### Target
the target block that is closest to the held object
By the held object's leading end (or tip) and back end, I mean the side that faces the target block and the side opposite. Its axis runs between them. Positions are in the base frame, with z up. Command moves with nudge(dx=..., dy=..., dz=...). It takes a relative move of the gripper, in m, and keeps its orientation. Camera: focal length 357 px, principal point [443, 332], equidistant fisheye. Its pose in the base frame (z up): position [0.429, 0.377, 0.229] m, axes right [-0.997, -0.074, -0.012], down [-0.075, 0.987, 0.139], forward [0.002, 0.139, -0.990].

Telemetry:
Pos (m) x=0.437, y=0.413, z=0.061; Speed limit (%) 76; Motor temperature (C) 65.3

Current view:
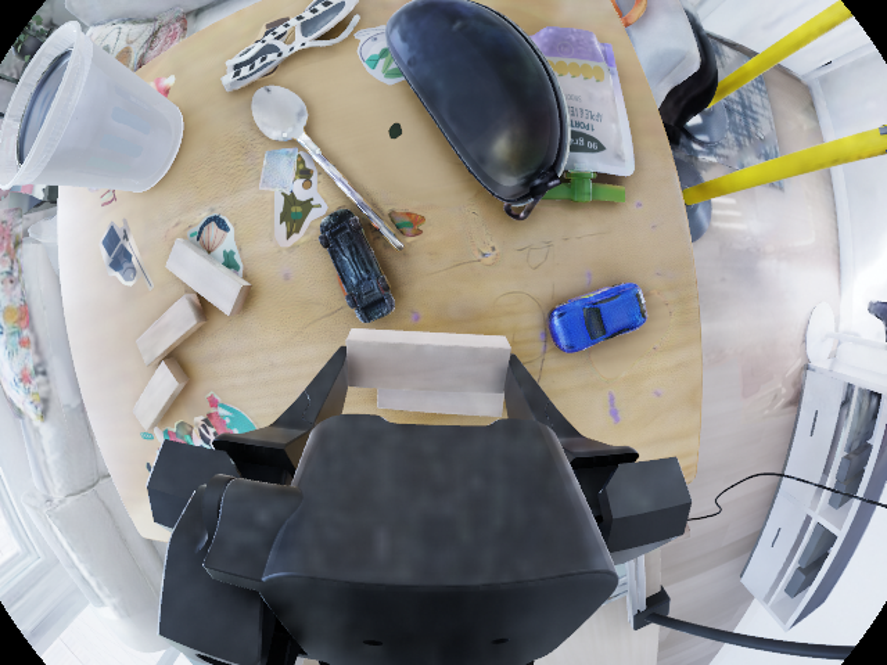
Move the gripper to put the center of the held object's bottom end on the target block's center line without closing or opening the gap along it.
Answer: nudge(dx=-0.008, dy=0.029, dz=0.000)
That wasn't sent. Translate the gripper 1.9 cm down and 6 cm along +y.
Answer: nudge(dx=0.000, dy=0.060, dz=-0.019)
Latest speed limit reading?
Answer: 76%
